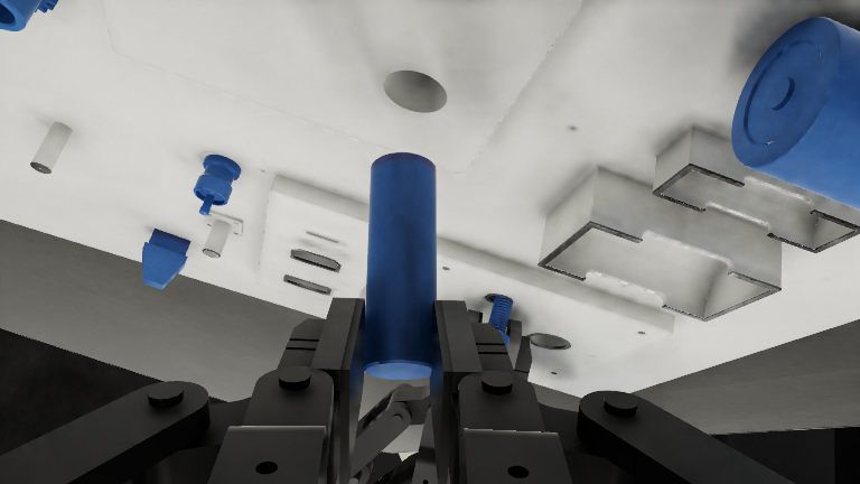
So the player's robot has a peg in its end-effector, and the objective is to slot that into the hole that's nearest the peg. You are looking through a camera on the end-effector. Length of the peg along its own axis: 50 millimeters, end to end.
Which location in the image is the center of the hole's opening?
(415, 92)
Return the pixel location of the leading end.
(403, 167)
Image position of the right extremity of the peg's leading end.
(435, 171)
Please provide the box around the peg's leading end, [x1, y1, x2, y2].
[370, 151, 436, 183]
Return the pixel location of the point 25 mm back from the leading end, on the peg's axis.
(401, 263)
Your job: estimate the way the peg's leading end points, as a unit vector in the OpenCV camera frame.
[0.00, -0.92, 0.40]
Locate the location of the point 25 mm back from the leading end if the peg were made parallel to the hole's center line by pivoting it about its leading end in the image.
(377, 259)
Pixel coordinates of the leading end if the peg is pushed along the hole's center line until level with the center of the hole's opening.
(424, 94)
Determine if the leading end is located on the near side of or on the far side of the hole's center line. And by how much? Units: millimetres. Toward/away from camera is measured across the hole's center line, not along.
near side, 1 mm
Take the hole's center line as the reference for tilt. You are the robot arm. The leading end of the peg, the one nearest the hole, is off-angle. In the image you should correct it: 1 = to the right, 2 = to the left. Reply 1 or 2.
1
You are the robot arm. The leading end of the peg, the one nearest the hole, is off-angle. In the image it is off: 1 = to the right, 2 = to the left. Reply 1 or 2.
2
